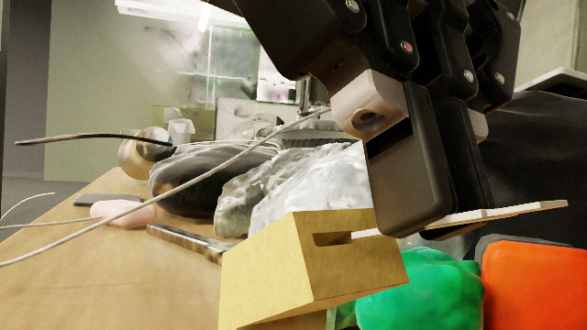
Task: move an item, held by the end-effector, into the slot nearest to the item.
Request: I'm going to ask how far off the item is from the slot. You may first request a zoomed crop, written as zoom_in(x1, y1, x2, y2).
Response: zoom_in(250, 10, 570, 330)
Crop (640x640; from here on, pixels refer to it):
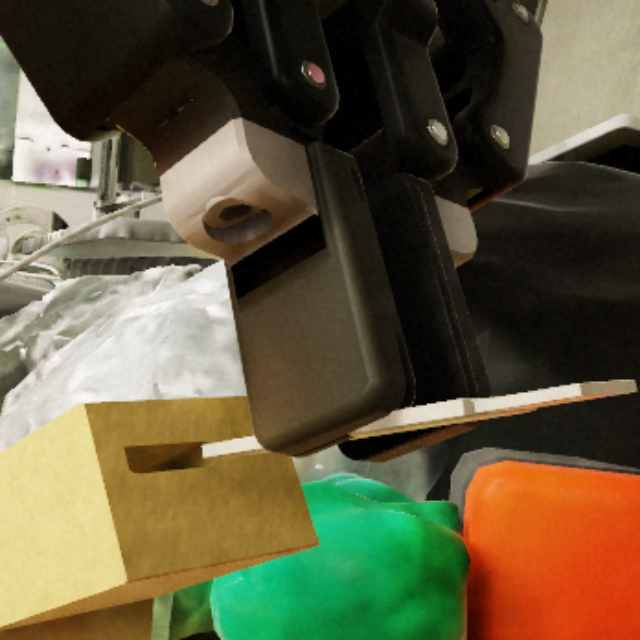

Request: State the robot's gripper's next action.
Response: Tilt the item's rear end 10 degrees up in the image and 5 degrees farther from the camera, pivoting on its leading end. Move the item 3.3 mm up in the image and 7.8 mm closer to the camera. Then guide it straight in.

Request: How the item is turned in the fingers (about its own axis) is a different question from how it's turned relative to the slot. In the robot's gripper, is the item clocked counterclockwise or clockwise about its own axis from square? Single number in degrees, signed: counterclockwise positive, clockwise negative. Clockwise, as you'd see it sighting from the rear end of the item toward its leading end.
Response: 11

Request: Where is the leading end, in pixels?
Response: (239, 448)

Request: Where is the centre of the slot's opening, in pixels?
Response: (171, 456)

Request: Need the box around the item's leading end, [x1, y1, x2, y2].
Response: [200, 437, 275, 460]

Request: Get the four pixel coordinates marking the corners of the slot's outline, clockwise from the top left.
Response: (123, 446), (208, 440), (215, 465), (130, 474)

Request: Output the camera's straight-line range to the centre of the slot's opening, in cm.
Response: 14.1 cm

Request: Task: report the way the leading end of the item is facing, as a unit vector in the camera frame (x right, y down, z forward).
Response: [-0.55, 0.24, 0.80]

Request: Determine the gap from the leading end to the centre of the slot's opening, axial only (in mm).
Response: 6.1 mm

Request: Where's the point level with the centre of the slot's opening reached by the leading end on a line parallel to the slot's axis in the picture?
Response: (212, 460)

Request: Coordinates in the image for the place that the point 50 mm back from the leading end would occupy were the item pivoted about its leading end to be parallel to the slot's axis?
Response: (538, 311)
